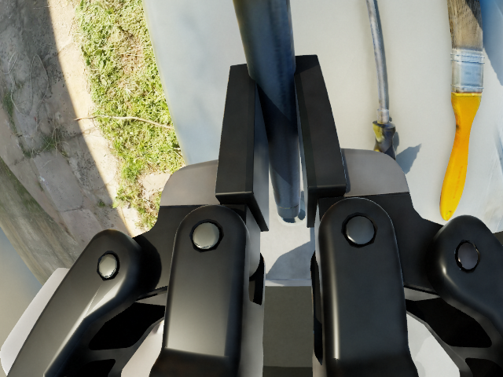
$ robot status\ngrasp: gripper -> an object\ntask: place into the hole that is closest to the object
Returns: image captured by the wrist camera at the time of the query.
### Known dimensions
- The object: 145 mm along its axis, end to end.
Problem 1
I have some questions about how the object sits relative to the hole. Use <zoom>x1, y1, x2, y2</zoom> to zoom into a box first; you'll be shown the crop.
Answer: <zoom>240, 150, 340, 250</zoom>
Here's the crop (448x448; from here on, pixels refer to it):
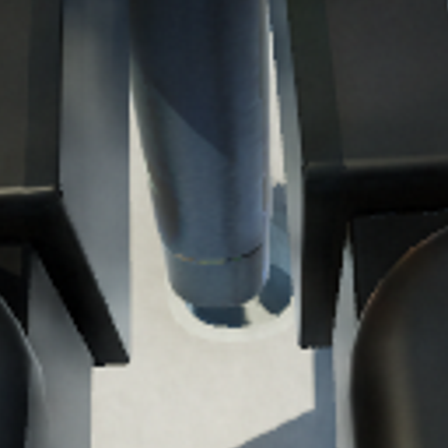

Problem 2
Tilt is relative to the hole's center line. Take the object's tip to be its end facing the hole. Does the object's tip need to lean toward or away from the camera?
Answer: It needs to lean away from the camera.

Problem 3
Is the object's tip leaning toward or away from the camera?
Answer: It's leaning toward the camera.

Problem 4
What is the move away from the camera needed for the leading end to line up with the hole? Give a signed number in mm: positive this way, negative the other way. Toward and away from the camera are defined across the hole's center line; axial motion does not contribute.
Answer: 0.1

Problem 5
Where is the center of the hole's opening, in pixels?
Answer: x=237, y=272

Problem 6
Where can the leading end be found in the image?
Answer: x=218, y=265

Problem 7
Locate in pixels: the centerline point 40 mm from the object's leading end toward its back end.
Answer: x=194, y=24

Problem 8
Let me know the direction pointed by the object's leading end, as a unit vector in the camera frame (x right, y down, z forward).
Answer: [0.17, 0.51, 0.84]

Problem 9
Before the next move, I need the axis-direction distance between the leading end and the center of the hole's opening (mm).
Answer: 3.3 mm

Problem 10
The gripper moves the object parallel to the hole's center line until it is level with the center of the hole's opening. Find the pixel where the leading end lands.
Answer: x=221, y=276

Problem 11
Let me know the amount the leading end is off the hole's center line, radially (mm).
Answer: 1.8 mm

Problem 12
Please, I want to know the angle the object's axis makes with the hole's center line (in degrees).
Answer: 5 deg
